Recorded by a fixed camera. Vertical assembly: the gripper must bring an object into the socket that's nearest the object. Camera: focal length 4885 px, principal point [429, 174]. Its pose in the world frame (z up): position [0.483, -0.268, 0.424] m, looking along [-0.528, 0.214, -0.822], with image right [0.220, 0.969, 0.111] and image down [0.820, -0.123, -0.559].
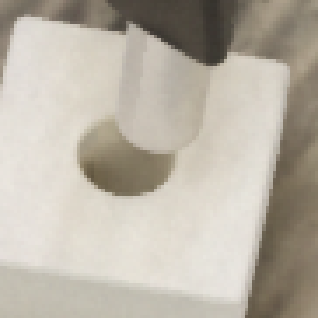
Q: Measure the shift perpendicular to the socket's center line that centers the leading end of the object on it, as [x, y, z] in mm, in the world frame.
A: [-1.8, -2.5, 0.0]

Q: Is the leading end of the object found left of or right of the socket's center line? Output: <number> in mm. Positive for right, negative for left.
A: 2.9

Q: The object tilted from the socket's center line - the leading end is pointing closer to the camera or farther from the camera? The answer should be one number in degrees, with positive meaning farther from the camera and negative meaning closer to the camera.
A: 1

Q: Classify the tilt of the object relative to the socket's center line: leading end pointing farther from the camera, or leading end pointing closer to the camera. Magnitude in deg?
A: farther, 1°

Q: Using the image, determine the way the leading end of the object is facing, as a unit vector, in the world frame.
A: [-0.01, -0.01, -1.00]

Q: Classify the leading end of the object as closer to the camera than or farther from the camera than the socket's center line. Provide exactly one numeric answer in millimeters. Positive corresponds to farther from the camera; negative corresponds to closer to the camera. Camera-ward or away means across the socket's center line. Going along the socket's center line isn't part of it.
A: -1.0

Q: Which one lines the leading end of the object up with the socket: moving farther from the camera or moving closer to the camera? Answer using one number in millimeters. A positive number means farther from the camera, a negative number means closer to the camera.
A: 1.0

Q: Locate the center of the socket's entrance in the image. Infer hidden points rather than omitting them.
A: [126, 152]

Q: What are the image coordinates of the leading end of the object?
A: [159, 119]

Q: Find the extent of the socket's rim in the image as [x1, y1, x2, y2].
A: [78, 113, 174, 192]

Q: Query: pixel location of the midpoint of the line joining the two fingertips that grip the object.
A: [195, 1]

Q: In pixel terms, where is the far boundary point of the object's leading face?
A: [163, 83]

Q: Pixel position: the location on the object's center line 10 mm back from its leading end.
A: [167, 62]

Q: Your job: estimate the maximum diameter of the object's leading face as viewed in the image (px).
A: 89 px

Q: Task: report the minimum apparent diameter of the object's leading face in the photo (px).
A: 72 px

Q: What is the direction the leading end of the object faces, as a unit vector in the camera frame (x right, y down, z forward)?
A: [-0.12, 0.55, 0.83]

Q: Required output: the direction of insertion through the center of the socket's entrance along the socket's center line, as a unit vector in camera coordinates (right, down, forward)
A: [-0.11, 0.56, 0.82]

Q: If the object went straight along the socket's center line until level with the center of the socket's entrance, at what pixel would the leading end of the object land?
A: [153, 164]
